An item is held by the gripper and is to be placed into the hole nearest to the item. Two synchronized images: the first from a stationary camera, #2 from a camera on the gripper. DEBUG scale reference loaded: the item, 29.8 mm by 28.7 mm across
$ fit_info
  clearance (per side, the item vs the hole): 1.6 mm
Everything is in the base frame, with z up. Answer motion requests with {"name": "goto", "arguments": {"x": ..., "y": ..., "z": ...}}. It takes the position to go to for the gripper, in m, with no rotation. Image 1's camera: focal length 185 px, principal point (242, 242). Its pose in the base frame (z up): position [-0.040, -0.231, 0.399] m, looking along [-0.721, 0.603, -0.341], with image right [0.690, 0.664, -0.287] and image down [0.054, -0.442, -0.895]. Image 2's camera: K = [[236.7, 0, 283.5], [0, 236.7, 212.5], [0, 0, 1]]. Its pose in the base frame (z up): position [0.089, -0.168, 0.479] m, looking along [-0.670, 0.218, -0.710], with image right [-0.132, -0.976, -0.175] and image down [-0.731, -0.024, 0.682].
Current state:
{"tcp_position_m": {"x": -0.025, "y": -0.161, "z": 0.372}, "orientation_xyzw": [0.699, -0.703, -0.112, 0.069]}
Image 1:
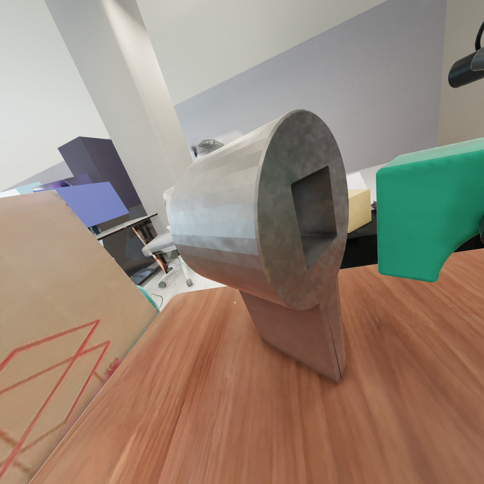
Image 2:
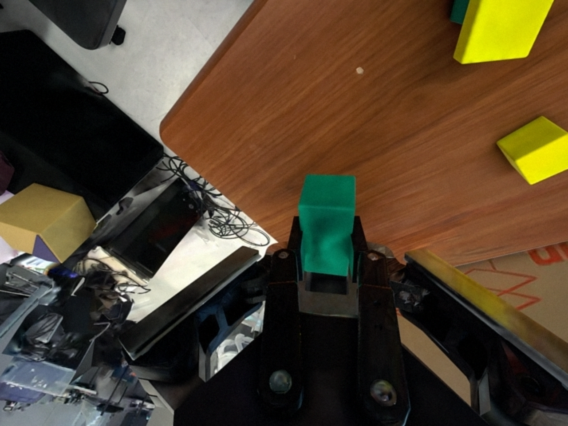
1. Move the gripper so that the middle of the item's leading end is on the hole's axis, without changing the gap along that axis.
{"name": "goto", "arguments": {"x": -0.025, "y": -0.161, "z": 0.372}}
